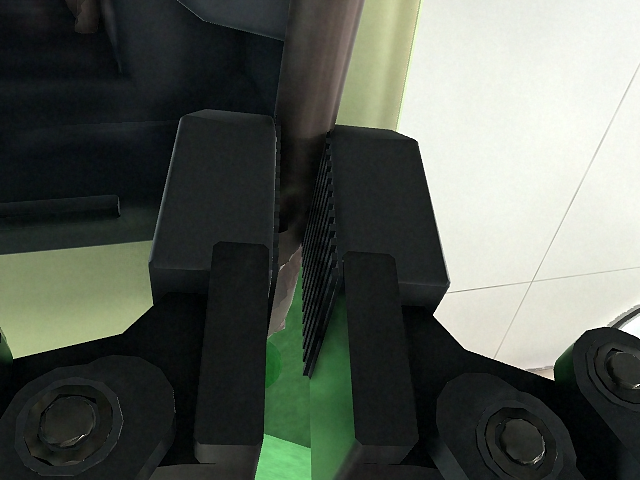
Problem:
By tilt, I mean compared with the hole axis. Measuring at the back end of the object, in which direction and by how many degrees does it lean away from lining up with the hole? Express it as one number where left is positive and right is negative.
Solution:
-3.7°
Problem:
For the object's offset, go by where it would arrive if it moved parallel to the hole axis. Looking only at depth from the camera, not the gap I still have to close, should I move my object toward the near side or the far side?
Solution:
Toward the far side.
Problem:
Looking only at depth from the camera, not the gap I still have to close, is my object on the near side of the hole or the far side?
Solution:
It's on the near side.
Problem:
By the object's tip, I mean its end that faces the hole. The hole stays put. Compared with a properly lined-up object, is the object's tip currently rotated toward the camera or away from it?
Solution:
The tip is rotated 5.2° away from the camera.
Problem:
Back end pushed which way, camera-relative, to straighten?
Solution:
Away from the camera.
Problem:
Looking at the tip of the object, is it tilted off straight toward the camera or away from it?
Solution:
Away
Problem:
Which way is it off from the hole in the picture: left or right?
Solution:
Right
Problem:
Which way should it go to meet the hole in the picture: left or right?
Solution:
Left
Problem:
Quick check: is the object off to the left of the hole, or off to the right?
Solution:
It's off to the right.
